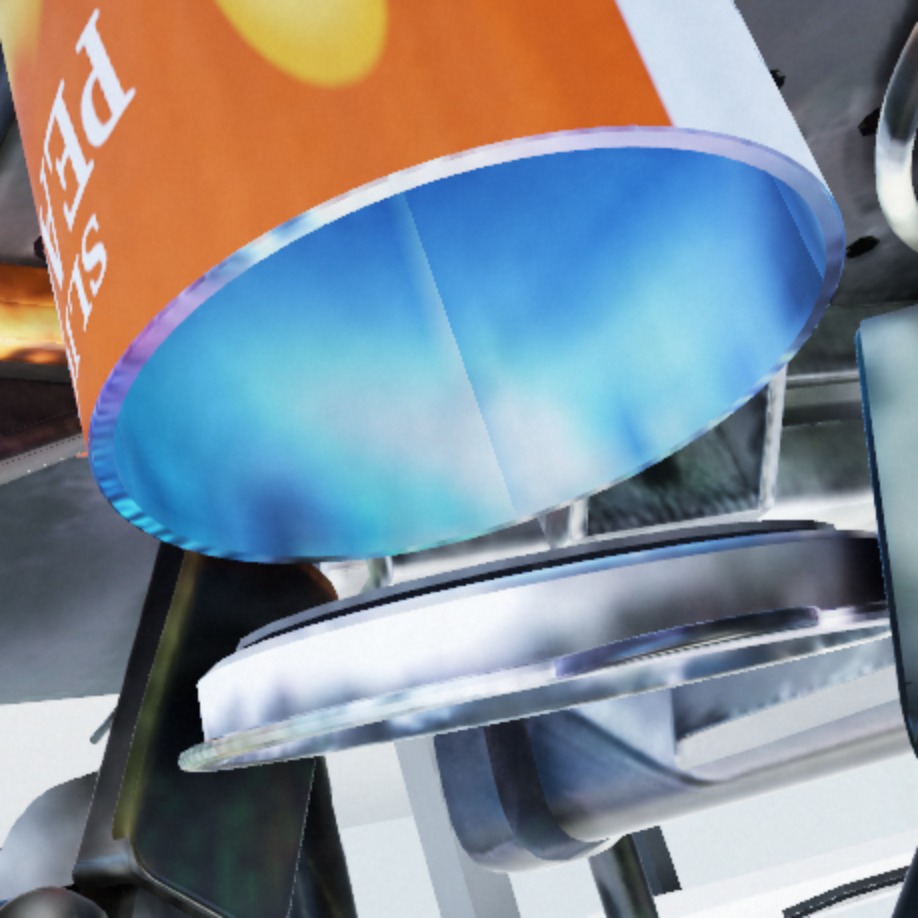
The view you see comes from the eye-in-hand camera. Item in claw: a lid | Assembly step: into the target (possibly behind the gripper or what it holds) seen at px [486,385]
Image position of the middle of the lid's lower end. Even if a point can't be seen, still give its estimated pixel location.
(541, 594)
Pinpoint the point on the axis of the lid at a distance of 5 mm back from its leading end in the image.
(552, 651)
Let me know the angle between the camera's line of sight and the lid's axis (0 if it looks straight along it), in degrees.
84
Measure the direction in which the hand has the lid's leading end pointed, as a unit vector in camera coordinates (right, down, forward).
[-0.20, -0.96, 0.22]
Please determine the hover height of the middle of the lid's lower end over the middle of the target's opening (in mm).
15.0
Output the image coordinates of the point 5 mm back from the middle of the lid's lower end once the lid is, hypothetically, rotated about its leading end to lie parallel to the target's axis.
(558, 647)
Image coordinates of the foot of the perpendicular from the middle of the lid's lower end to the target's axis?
(540, 544)
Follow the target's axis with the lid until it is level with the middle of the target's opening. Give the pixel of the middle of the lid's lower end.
(492, 447)
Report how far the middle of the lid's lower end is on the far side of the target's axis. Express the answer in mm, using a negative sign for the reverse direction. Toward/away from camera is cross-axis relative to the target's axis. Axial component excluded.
12.2
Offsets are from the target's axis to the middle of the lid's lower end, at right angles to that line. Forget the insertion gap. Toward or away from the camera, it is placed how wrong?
Too far away from the camera
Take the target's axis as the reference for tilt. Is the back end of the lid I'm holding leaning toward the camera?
No.
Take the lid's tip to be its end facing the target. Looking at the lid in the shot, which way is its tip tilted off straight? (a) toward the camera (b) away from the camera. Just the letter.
a
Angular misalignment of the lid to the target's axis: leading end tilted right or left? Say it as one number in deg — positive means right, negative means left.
7
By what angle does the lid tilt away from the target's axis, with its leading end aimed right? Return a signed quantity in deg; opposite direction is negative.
7
